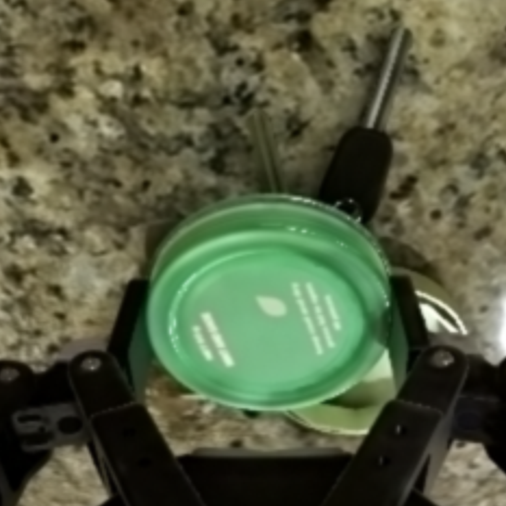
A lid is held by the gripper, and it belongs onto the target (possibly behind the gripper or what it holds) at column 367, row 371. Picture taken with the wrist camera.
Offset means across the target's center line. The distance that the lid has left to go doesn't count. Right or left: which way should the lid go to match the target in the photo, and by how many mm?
Right, 28.3 mm
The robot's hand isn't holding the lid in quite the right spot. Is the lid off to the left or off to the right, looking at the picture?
It's off to the left.
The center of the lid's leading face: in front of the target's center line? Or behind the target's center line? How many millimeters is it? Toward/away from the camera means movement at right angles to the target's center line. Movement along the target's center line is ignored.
In front, 34.6 mm
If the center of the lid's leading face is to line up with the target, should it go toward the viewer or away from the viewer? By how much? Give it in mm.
Away, 34.6 mm
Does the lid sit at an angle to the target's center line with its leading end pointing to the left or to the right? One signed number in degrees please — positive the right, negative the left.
-1
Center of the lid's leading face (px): (269, 298)
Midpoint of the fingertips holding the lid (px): (269, 293)
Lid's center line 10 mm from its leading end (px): (269, 320)
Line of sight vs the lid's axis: 38°
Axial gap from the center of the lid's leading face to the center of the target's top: 1.4 mm
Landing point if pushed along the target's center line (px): (269, 296)
